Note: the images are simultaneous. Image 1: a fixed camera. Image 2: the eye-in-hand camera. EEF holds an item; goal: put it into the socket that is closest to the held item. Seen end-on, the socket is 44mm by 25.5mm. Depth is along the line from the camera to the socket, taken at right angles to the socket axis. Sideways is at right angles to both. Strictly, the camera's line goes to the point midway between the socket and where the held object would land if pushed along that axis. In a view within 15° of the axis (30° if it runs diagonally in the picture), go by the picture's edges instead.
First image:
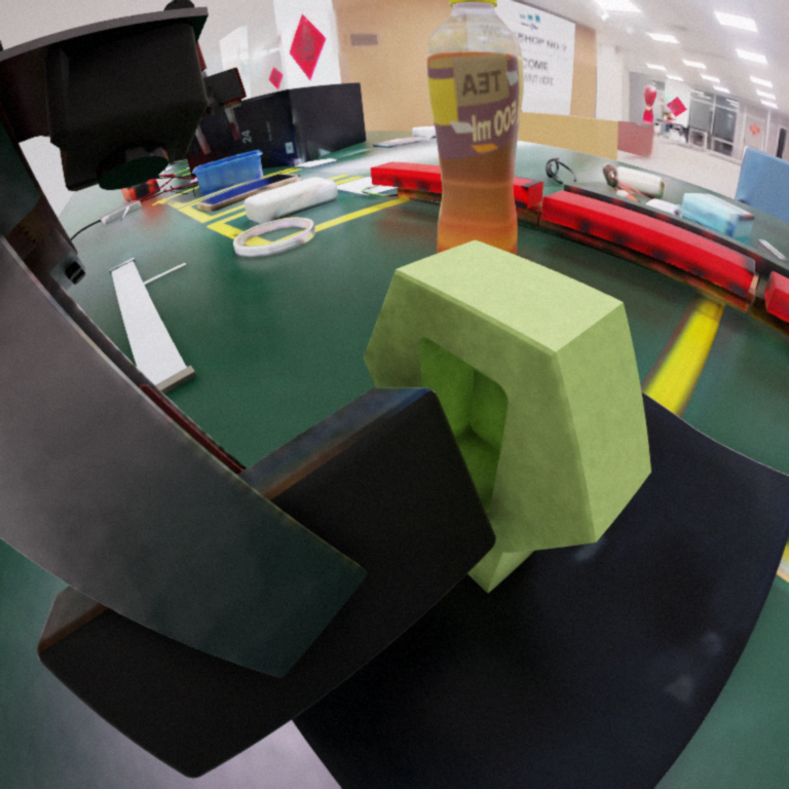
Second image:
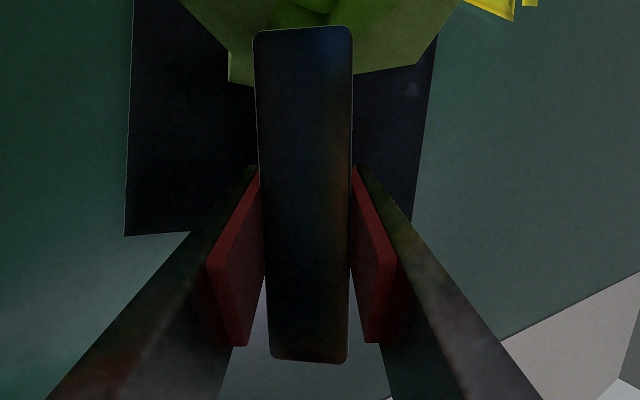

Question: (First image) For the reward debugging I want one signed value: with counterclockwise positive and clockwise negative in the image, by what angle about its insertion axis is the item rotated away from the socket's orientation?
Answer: 31°

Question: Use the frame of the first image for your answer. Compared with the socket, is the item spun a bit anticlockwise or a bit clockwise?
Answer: anticlockwise

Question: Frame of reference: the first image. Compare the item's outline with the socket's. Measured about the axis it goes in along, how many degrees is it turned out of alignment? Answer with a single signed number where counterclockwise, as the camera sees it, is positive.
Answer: +31 degrees

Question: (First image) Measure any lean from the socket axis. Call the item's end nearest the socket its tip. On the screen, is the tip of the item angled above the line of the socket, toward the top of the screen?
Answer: Yes

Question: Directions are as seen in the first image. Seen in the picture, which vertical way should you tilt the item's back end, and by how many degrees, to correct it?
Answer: Up, 4°

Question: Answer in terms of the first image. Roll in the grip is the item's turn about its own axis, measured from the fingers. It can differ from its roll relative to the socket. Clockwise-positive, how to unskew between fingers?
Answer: +8°

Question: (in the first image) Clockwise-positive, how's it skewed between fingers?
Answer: -8°

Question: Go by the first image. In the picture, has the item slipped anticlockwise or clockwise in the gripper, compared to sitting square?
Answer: anticlockwise

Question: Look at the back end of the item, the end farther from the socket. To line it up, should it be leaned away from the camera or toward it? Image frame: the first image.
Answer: Away

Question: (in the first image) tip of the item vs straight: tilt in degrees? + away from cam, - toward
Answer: +3°

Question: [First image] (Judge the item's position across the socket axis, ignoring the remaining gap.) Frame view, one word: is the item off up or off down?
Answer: down

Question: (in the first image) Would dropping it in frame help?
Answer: No

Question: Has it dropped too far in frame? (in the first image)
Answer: Yes

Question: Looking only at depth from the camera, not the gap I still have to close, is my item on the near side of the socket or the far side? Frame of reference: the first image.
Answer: It's on the far side.
